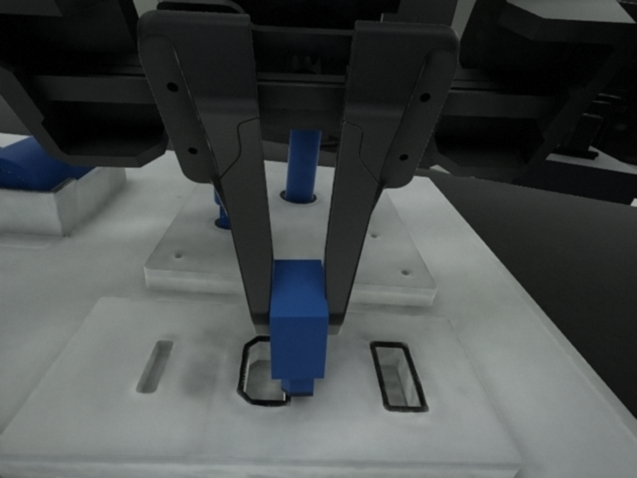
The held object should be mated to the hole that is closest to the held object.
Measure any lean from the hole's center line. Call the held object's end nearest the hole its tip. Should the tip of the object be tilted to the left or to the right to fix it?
The tip should be tilted to the left.

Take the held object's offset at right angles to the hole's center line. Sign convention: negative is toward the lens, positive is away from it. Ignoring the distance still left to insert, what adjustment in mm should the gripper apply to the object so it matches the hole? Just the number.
4.2

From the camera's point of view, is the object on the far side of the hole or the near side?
The near side

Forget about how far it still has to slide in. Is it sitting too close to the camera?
Yes

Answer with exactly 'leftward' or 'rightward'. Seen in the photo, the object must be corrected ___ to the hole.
leftward
